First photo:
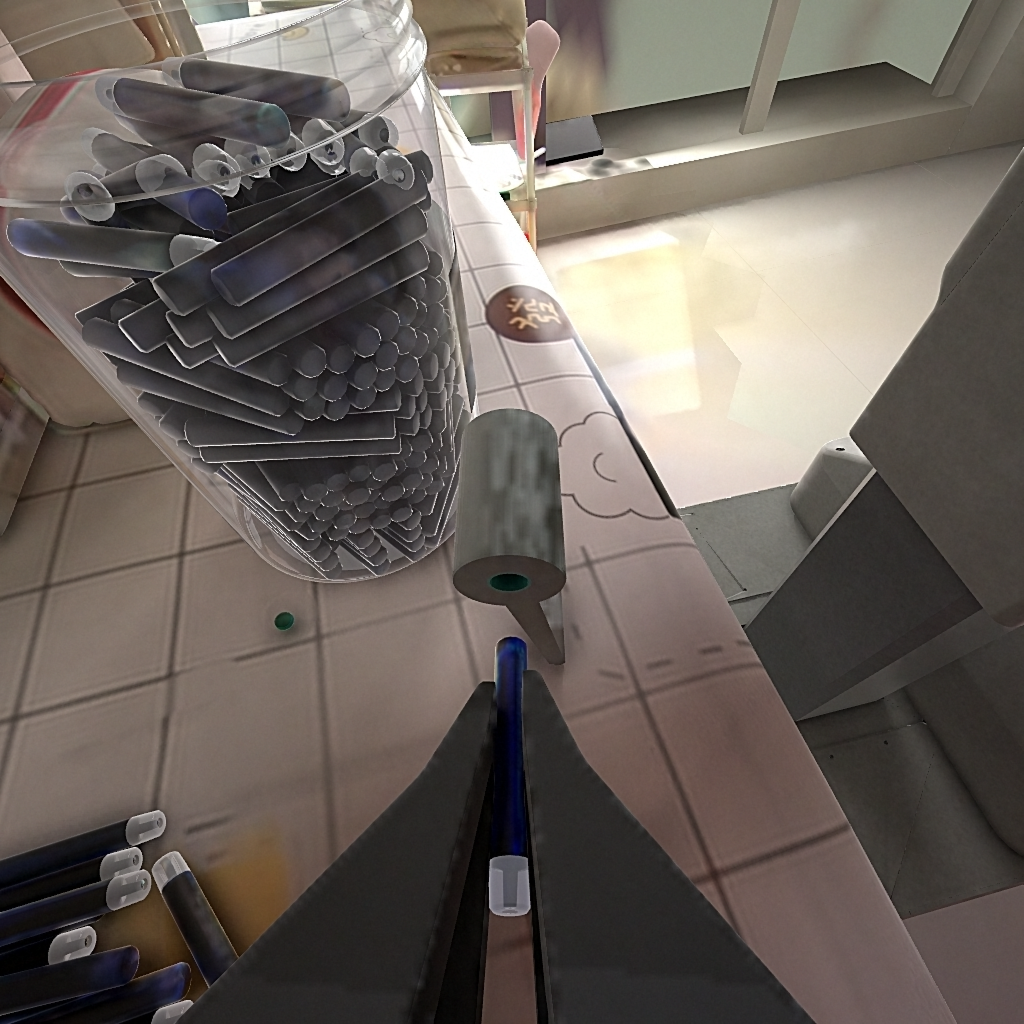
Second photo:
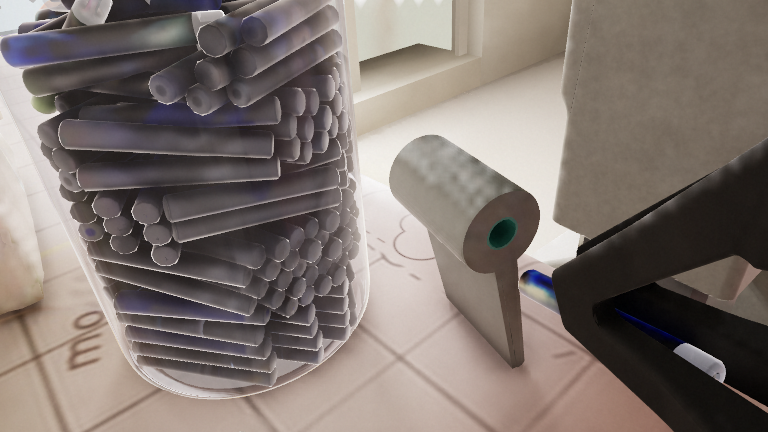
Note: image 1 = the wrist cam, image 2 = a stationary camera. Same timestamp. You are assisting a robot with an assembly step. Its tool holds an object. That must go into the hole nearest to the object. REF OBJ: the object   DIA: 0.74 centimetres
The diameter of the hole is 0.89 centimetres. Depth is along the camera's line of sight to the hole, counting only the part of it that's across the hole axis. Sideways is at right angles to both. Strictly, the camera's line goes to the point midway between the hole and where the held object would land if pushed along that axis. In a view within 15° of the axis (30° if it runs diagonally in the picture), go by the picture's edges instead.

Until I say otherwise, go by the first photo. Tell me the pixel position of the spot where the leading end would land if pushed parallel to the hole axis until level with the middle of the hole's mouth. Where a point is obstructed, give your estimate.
[511, 598]
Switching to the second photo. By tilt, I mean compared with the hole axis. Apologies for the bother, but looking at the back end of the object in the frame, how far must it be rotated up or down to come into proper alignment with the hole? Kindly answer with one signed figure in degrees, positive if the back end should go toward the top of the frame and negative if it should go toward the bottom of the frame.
-10°
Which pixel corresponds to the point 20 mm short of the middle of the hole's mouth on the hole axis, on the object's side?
[553, 273]
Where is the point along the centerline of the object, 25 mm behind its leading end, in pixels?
[602, 320]
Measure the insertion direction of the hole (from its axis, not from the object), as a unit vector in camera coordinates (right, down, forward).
[-0.45, -0.46, 0.76]
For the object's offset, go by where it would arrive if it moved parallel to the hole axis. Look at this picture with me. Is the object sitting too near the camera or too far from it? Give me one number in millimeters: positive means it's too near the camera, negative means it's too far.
-6.5 mm
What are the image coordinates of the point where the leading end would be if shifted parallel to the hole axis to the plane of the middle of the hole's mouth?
[500, 258]
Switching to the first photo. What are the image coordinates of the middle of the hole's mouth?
[509, 582]
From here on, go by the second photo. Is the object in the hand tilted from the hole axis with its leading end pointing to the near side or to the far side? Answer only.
Far side
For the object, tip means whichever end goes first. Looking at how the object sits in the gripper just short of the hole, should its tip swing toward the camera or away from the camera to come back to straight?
Its tip should swing 10° toward the camera.
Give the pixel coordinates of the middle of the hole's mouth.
[502, 233]
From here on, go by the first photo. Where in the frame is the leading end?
[511, 644]
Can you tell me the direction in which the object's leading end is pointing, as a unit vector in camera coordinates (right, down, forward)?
[0.00, -0.66, 0.75]
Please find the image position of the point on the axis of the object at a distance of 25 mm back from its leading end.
[510, 751]
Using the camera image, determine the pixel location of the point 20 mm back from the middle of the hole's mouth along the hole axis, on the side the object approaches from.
[508, 668]
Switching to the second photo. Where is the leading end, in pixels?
[527, 281]
